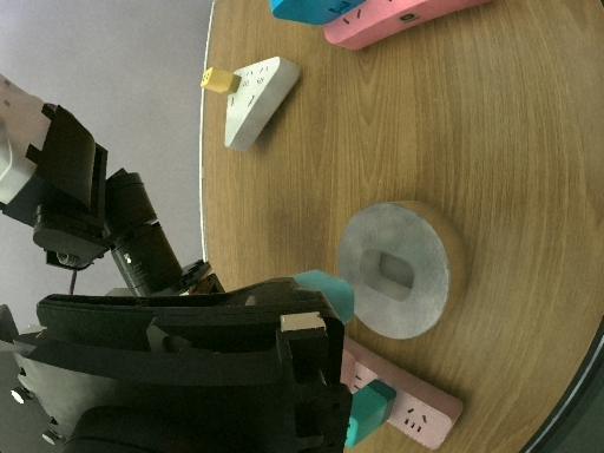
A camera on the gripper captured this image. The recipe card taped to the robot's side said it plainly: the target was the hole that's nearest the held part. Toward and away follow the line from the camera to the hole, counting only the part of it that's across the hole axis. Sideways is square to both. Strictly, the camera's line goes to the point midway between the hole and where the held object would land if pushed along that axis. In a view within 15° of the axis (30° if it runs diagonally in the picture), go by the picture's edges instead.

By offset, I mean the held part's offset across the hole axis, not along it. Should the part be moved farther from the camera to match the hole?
No
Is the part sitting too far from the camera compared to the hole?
Yes
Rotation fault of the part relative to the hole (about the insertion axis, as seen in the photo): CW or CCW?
CCW
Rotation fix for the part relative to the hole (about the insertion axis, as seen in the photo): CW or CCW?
CW
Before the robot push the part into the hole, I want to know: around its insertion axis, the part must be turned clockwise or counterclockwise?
Clockwise
